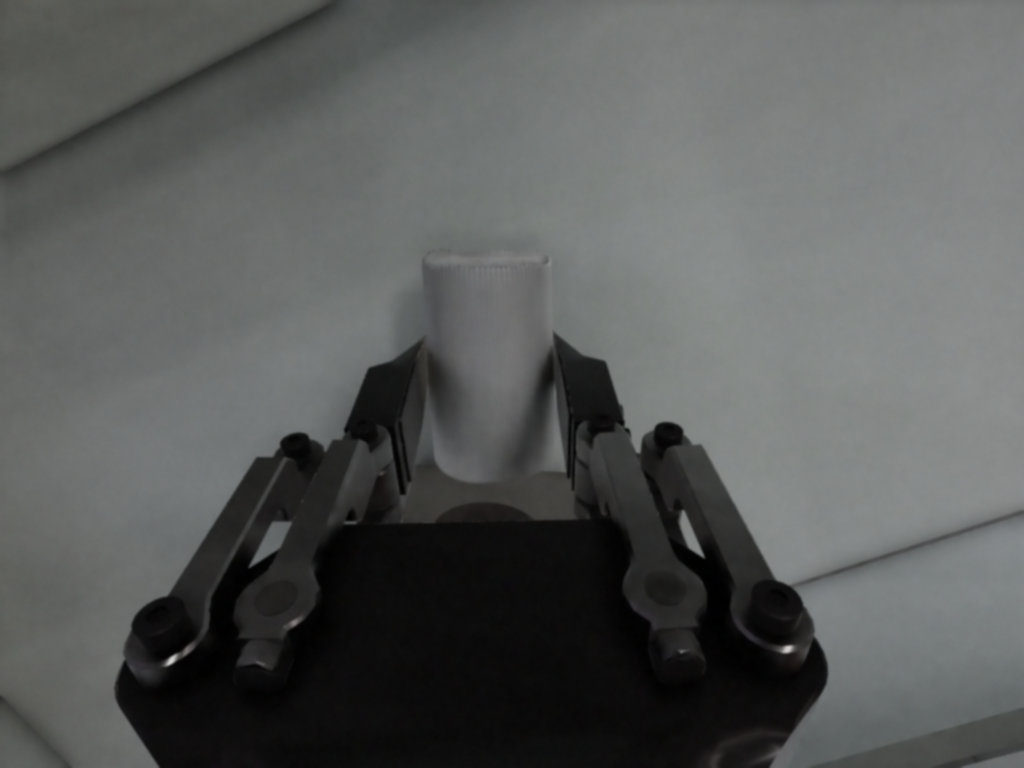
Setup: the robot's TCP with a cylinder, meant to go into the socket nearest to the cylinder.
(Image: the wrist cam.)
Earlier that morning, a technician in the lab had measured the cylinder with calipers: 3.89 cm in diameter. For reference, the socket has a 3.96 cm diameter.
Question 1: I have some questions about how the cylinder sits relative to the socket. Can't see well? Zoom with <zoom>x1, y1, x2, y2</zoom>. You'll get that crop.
<zoom>220, 170, 810, 760</zoom>
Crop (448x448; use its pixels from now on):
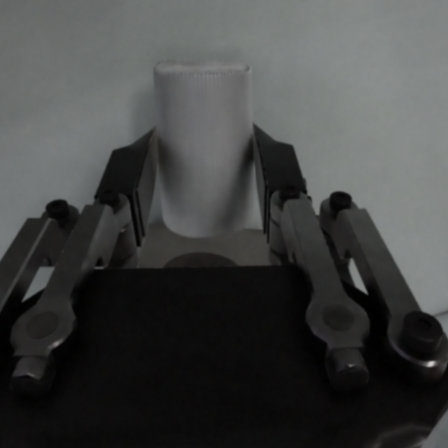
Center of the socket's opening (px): [203, 276]
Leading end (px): [208, 218]
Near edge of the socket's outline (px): [200, 306]
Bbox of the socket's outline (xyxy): [159, 252, 245, 306]
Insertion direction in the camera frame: [-0.08, 0.93, 0.36]
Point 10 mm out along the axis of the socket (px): [204, 257]
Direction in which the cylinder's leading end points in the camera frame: [0.03, 0.94, 0.34]
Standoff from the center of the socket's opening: 31 mm
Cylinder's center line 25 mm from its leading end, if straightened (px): [212, 162]
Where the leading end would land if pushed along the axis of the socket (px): [203, 279]
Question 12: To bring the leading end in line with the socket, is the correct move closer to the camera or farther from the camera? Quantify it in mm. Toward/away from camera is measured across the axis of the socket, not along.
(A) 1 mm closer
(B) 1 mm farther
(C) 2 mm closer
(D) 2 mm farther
D
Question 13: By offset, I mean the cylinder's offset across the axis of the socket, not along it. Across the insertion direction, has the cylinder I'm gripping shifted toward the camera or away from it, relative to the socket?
It has shifted toward the camera.
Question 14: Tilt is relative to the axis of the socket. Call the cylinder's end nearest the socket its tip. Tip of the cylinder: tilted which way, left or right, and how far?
6° to the right
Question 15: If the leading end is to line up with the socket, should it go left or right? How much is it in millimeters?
0 mm
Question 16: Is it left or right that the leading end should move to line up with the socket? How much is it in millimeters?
0 mm
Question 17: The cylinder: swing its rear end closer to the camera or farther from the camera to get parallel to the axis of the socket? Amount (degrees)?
1 deg closer
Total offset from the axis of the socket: 2 mm
